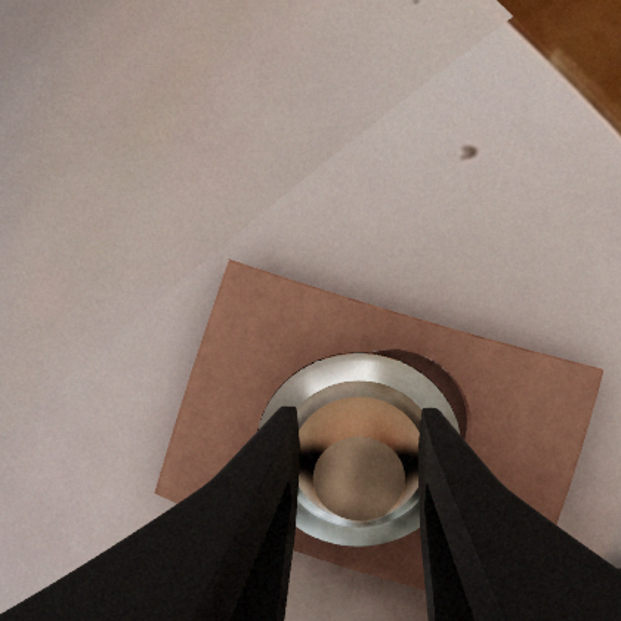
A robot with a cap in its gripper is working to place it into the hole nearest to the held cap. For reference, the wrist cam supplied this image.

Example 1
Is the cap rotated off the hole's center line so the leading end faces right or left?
Left
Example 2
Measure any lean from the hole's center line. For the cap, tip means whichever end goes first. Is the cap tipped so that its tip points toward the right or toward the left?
Its tip points toward the left.
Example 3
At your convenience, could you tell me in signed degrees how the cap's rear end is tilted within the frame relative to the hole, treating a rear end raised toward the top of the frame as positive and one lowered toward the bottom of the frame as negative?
-6.1°
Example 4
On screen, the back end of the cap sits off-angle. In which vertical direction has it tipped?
Down
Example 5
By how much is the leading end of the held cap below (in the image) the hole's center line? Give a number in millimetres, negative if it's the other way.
0.4
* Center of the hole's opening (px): (390, 428)
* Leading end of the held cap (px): (358, 451)
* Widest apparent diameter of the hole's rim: 161 px
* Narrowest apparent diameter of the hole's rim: 155 px
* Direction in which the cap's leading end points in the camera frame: [-0.01, 0.16, 0.99]
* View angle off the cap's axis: 15.7 degrees
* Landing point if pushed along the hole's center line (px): (369, 429)
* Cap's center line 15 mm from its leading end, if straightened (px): (352, 463)
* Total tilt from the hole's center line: 7.7 degrees
